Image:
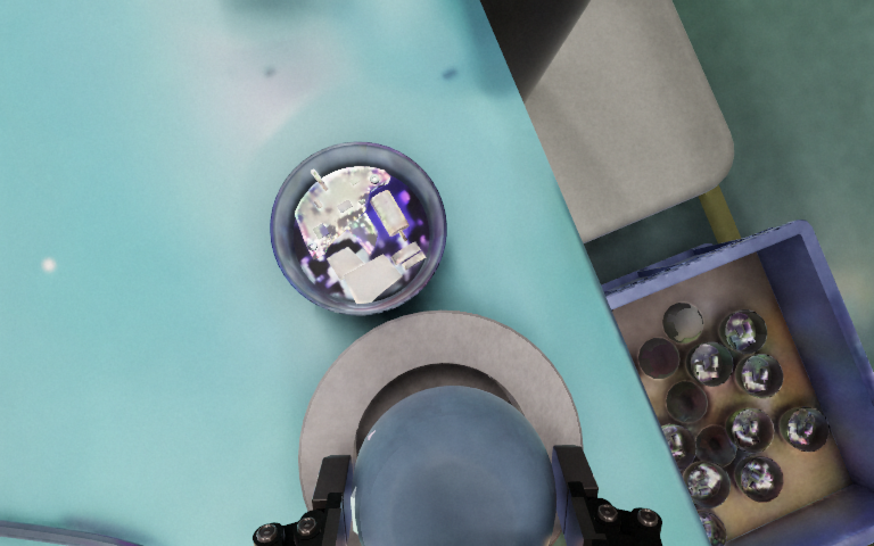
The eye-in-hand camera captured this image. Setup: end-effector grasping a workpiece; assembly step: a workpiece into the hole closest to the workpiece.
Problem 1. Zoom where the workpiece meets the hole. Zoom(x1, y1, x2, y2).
zoom(280, 246, 580, 546)
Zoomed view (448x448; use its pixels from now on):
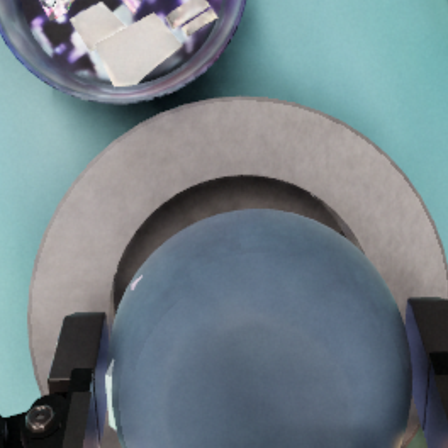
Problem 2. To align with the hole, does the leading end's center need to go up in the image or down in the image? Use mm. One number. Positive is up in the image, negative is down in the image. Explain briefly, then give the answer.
Leading end at (258, 359), hole at (244, 310)
Gap along the axis ≈ 26.1 mm
Pushed straight in, it lands at (246, 327)
Its miss has a component of 16.9 px down in the image
Scale that way ≈ 4.31 px/mm
Offset = 16.9 / 4.31 = 3.9 mm
So: +3.9
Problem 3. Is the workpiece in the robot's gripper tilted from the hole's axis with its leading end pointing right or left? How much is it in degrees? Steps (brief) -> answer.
Leading end at (258, 359)
30 mm back along its center line: (264, 411)
If it were straight, that would be at (276, 409)
The difference has a component of 12.8 px left
At about 5.76 px/mm, that's 12.8 / 5.76 = 2.2 mm
Its tail end leans asin(2.2 / 30) = 4° that way, so its leading end points right
So: Right, 4°
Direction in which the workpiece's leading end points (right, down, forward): [-0.01, 0.07, 1.00]
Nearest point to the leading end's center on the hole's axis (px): (256, 339)
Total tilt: 4°
